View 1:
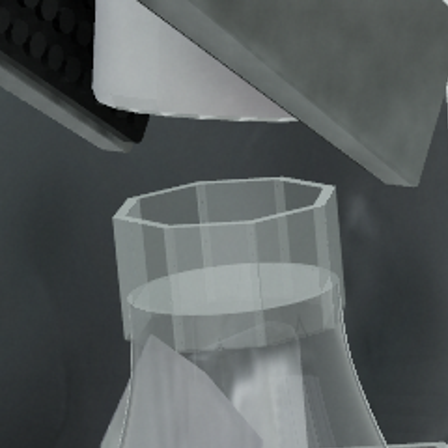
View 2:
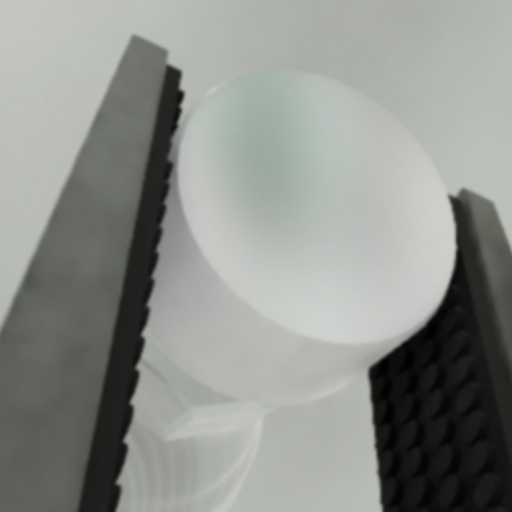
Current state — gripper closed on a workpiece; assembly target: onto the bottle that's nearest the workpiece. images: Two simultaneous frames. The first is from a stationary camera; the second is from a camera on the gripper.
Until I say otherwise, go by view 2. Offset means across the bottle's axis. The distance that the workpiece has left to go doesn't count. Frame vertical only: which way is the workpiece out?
Toward the top
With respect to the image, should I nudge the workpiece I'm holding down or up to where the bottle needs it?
down
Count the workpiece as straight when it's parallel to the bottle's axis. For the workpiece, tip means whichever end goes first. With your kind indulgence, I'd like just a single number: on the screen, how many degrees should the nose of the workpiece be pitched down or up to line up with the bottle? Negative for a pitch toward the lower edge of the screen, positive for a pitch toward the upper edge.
+8°
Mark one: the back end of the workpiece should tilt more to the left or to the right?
left
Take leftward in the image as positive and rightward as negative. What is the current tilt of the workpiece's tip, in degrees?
5°
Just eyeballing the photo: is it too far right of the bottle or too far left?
It's too far right.
